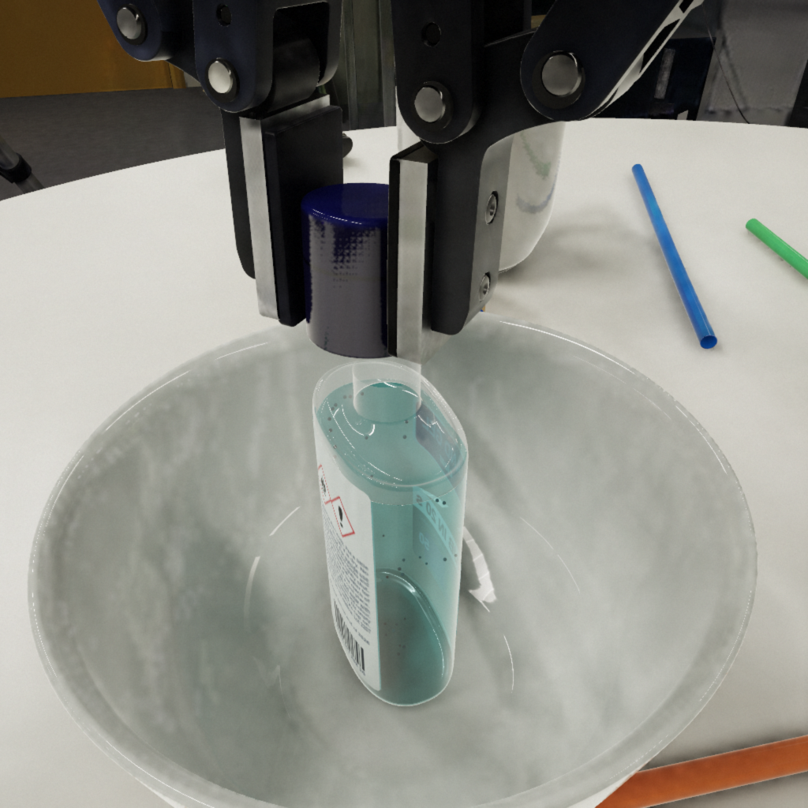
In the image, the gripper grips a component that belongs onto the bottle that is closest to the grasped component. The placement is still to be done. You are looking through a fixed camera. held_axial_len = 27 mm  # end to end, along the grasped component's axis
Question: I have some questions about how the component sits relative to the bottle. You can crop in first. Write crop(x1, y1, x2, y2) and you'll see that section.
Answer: crop(140, 140, 600, 600)
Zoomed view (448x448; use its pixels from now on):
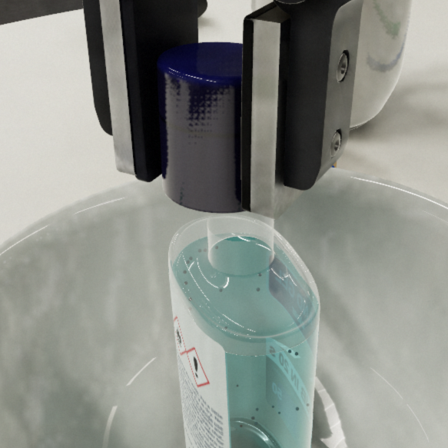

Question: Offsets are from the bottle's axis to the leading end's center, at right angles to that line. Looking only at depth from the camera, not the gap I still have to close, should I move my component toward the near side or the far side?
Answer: Toward the far side.

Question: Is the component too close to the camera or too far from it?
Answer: Too close

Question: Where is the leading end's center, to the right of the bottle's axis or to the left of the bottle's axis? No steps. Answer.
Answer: left

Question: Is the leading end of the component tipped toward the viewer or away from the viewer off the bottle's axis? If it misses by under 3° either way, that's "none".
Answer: toward

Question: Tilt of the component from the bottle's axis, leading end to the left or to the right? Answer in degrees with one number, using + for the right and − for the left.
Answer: -3
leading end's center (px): [221, 186]
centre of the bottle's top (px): [240, 254]
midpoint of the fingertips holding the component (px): [222, 174]
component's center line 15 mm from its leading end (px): [222, 117]
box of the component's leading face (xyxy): [162, 163, 278, 214]

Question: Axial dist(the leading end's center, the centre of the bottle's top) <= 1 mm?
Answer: no
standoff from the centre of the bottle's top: 22.5 mm
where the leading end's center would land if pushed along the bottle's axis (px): [224, 272]
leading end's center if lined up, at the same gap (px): [237, 170]
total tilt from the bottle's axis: 6°
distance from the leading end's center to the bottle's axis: 7.4 mm
